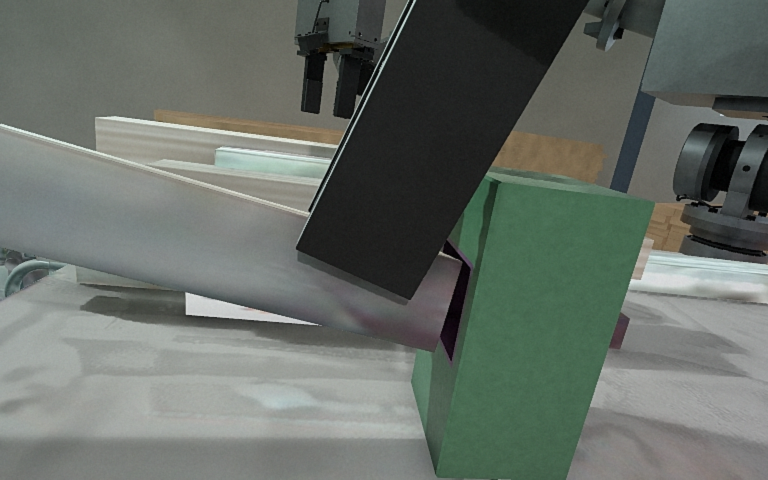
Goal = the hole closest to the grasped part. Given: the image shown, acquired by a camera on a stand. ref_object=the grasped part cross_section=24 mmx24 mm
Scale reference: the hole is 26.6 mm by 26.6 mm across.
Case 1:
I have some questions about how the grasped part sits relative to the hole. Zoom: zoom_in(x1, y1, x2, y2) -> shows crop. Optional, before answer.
zoom_in(90, 100, 470, 480)
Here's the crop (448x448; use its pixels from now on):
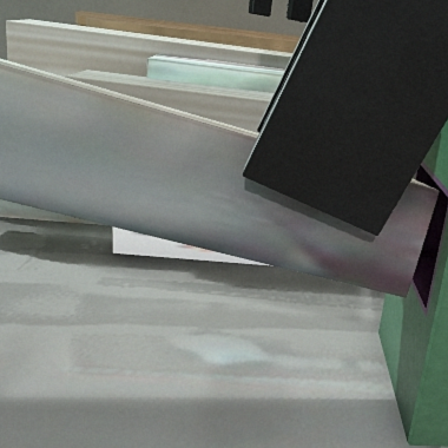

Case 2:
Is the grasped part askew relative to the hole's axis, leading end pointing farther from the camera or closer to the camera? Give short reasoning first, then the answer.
If it were straight, the grasped part would be seen about 74° from end-on
It's seen about 71° from end-on
Its rear end leans 74 - 71 = 3° closer to the camera, so its leading end points farther from the camera
Answer: Farther

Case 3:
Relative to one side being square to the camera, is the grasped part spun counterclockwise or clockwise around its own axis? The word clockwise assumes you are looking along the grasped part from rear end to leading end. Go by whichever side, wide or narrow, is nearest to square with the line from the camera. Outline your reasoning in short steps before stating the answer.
Across its leading end, its midline runs from (393,280) to (422,183)
Square to the camera, that would run from (395,282) to (420,182)
So it's rolled about 9° clockwise
Answer: Clockwise

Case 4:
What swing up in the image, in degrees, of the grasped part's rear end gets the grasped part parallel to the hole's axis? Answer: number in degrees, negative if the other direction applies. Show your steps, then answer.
Leading end at (407,231)
50 mm back along its center line: (194,174)
If it were straight, that would be at (188,212)
The difference has a component of 37.7 px up in the image
At about 4.59 px/mm, that's 37.7 / 4.59 = 8.2 mm
Its rear end leans asin(8.2 / 50) = 9° that way, so its leading end points down in the image
Answer: -9

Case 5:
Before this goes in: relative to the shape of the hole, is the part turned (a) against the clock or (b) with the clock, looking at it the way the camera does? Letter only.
a

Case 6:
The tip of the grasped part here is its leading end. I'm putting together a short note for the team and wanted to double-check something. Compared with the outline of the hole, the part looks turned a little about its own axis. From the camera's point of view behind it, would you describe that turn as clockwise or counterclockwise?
Counterclockwise

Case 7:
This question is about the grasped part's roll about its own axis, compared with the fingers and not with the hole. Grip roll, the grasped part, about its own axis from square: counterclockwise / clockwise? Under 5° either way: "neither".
Counterclockwise

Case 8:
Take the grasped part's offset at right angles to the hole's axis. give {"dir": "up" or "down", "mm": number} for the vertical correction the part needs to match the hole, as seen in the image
{"dir": "up", "mm": 0.7}

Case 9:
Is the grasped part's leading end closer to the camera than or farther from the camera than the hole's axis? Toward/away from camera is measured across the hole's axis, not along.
Closer

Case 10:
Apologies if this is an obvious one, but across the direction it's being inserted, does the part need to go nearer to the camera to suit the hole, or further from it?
further
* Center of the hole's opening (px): (422,230)
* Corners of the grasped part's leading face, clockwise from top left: (408,176), (440,190), (406,298), (381,265)
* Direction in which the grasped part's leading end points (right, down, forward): [0.95, 0.27, 0.18]
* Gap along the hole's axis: 4.5 mm
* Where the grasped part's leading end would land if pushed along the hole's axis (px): (426,233)
